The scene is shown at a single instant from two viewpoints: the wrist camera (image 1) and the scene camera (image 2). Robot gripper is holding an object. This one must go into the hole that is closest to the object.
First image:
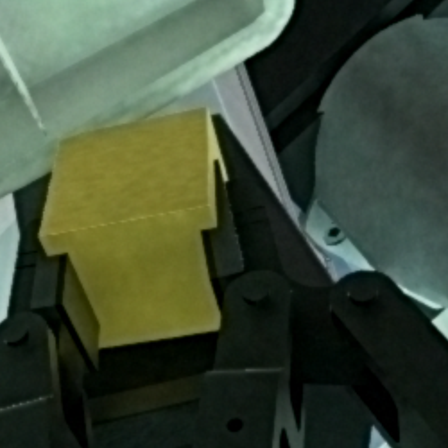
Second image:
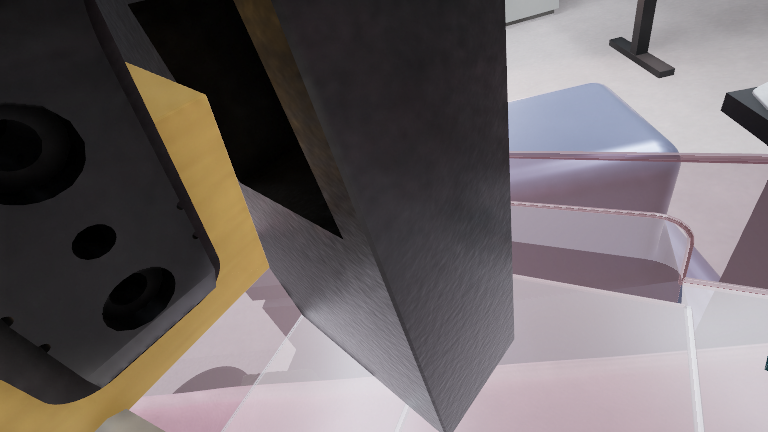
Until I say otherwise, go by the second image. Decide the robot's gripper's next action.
Tilt the object's rear end 12 degrees away from the camera, pivoting on its leading end. Turn it 17 degrees counterclockwise, as seen from its rear end. Move the object 7.4 mm towards the camera. Then guide it straight in.
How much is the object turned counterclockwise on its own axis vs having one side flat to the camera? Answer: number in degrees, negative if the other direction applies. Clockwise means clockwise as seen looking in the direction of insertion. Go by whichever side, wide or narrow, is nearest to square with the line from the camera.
-36
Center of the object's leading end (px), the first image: (169, 282)
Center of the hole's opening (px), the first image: (147, 329)
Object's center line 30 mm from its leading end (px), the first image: (134, 186)
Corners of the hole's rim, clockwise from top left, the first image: (61, 298), (199, 269), (244, 363), (85, 399)
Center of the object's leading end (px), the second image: (169, 161)
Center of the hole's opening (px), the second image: (235, 122)
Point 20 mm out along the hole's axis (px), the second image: (114, 192)
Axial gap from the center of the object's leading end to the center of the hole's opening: 10.9 mm
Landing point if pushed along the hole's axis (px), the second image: (224, 128)
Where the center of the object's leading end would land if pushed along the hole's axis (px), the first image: (172, 317)
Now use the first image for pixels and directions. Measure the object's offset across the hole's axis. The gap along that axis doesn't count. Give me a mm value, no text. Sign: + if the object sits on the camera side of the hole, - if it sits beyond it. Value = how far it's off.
-3.6
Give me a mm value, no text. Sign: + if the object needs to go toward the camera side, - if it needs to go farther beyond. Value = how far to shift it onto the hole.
3.6
